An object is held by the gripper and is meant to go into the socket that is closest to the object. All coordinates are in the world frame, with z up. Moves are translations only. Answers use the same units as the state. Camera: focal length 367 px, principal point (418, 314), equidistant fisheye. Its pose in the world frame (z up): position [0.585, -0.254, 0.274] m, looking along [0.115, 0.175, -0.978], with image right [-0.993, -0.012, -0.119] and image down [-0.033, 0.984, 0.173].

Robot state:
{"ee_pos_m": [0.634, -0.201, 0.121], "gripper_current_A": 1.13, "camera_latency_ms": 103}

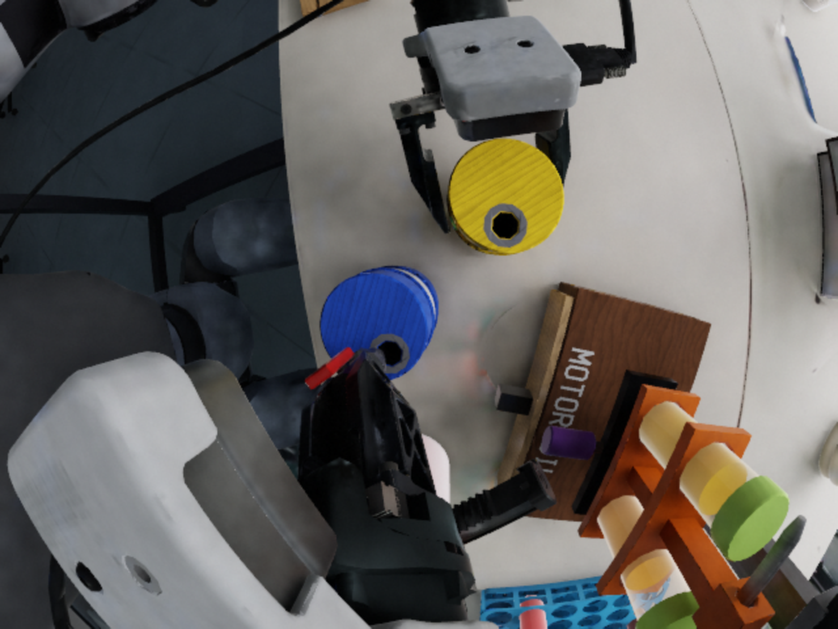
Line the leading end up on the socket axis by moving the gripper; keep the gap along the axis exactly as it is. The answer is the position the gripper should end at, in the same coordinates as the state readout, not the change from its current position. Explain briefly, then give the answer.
Now at [0.634, -0.201, 0.121]
Move by [-0.007, -0.002, 0.000]
x: 0.634 - 0.007 = 0.627
y: -0.201 - 0.002 = -0.203
z: 0.121 + 0.000 = 0.121
Final answer: [0.627, -0.203, 0.121]
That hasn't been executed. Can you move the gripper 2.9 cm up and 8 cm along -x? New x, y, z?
[0.554, -0.201, 0.150]
